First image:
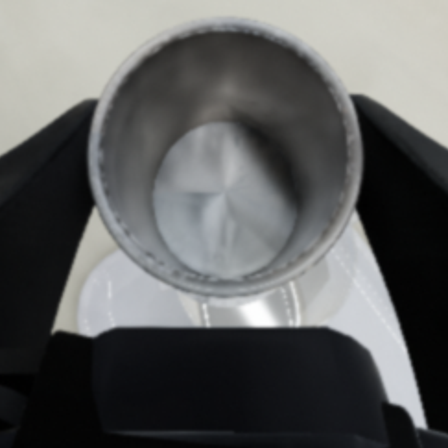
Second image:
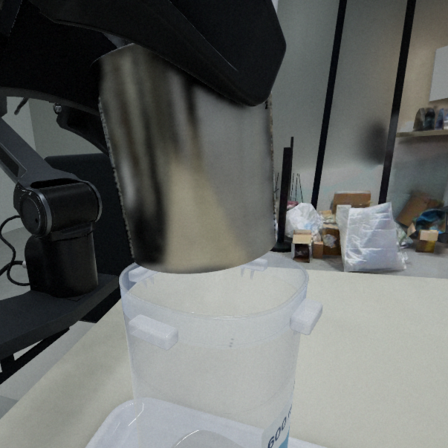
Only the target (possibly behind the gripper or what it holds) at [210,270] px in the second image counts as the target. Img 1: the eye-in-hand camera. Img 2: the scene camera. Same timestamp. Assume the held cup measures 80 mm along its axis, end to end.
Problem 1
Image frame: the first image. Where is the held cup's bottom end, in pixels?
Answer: (225, 199)
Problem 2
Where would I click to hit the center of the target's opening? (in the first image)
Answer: (256, 223)
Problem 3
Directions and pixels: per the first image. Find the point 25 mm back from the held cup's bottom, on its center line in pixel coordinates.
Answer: (225, 183)
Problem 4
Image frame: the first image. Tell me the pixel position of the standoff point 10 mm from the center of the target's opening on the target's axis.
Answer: (257, 214)
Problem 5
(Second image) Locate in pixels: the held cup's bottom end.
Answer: (200, 239)
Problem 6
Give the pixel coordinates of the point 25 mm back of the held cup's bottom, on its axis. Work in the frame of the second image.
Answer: (194, 189)
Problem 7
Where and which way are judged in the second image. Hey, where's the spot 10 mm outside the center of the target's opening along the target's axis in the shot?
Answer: (210, 249)
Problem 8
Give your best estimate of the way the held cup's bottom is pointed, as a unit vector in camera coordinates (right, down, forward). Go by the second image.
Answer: [0.17, 0.93, 0.34]
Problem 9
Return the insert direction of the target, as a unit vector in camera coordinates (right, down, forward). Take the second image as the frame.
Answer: [0.05, 0.96, 0.27]
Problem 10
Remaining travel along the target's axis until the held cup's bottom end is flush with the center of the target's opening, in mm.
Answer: 10.9 mm
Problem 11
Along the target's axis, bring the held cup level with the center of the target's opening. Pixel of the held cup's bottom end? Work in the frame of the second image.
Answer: (200, 260)
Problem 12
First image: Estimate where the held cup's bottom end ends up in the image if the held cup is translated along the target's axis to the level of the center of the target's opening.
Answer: (225, 209)
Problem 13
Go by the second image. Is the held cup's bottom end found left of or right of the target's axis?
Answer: left
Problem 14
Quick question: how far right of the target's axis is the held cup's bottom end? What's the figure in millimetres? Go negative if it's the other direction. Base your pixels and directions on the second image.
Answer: -4.5
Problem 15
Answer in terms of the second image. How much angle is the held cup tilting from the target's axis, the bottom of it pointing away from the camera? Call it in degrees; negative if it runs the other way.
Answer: 6
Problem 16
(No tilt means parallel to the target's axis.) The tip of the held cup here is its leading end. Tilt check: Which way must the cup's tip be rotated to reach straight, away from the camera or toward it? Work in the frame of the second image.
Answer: The tip must be rotated 6° toward the camera.
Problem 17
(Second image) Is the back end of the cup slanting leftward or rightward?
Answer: It slants leftward.
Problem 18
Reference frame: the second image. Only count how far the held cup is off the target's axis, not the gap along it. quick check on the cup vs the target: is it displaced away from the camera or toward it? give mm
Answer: away from the camera, 12.9 mm
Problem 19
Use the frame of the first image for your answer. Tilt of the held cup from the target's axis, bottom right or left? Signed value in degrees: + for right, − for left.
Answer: -1
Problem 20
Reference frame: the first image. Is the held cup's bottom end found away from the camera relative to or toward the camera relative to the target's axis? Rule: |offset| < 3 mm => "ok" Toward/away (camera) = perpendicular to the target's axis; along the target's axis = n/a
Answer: away
